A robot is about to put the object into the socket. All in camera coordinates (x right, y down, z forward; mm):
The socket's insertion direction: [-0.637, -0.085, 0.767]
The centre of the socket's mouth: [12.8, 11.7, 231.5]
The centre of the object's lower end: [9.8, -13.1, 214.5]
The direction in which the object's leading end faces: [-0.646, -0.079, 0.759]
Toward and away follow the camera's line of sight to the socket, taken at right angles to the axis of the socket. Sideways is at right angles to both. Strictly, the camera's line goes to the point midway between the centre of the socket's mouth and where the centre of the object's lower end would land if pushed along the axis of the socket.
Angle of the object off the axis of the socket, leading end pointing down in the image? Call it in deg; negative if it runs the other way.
0
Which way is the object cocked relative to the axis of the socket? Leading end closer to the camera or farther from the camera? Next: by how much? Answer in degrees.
Closer, 1°
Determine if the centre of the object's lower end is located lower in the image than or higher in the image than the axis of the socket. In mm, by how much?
Higher, 24 mm
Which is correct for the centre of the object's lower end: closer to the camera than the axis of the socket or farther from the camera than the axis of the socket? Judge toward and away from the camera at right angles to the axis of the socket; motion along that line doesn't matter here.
Closer
